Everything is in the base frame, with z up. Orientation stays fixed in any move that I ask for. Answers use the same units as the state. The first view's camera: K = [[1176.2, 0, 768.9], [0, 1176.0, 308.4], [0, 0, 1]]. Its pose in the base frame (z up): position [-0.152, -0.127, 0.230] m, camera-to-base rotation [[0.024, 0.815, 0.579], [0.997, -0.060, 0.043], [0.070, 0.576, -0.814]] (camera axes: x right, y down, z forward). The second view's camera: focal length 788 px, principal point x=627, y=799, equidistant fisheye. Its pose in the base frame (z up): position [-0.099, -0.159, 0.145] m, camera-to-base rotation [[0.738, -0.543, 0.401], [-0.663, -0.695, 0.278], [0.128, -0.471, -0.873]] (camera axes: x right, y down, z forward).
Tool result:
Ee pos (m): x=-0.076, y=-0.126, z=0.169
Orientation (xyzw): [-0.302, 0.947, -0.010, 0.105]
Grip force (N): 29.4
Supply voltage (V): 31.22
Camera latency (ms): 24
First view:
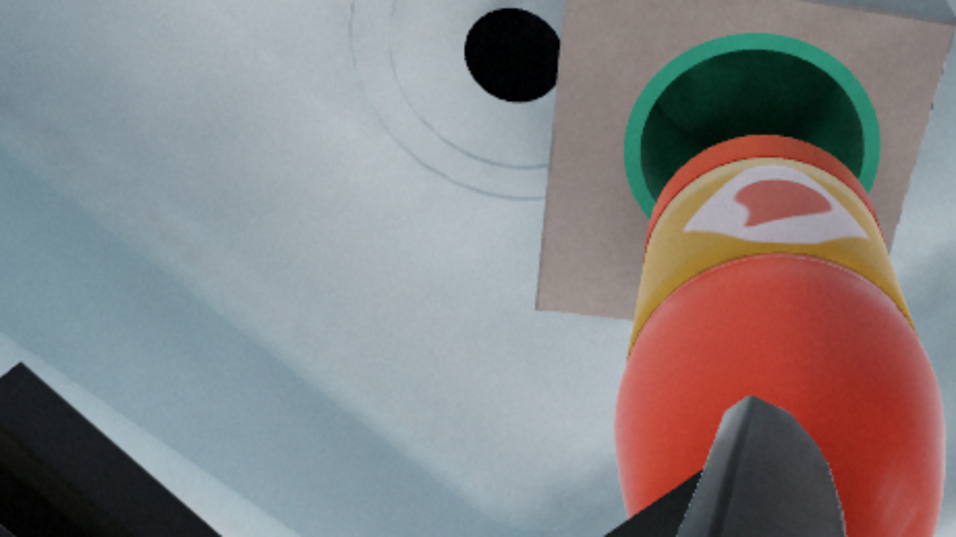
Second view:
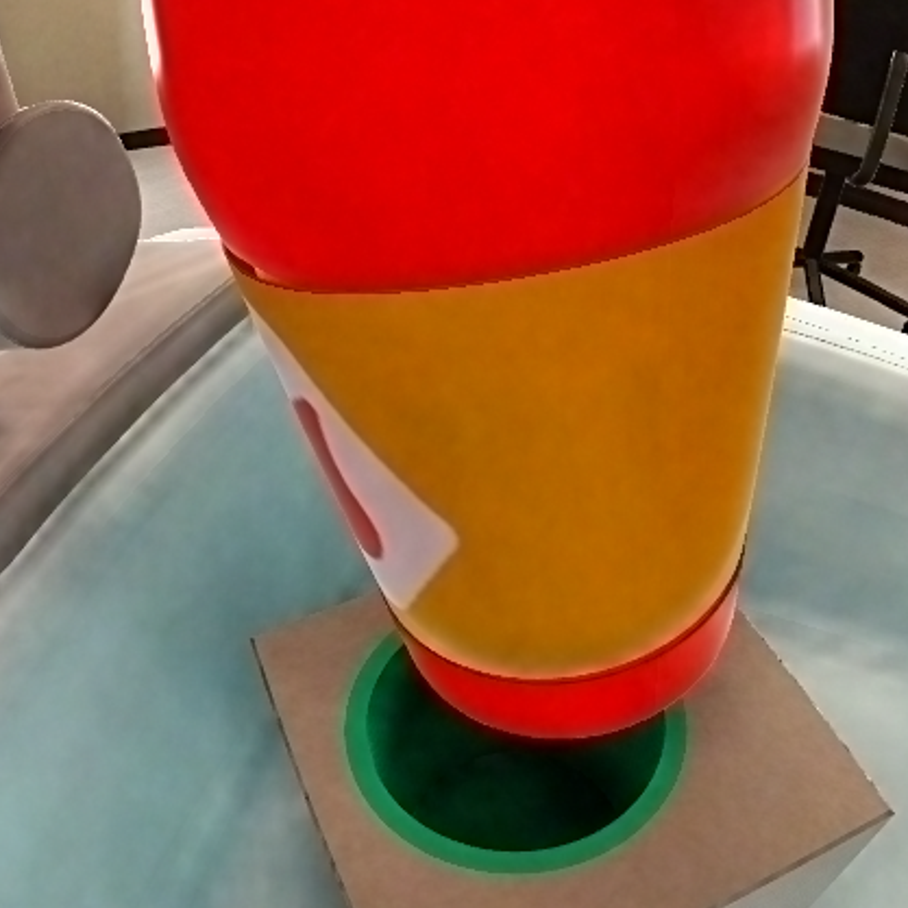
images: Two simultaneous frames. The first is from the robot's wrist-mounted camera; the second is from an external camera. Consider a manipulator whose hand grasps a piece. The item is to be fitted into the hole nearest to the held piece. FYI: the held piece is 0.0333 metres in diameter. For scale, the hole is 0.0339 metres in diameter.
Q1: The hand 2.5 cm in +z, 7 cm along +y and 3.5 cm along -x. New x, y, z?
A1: x=-0.111, y=-0.056, z=0.194
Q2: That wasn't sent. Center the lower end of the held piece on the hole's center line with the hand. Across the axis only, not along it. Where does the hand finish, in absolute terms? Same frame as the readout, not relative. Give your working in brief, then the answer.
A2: Now at x=-0.076, y=-0.126, z=0.169
Move by x=-0.007, y=0.000, z=0.000
x: -0.076 - 0.007 = -0.083
y: -0.126 + 0.000 = -0.126
z: 0.169 + 0.000 = 0.169
Final answer: x=-0.083, y=-0.126, z=0.169
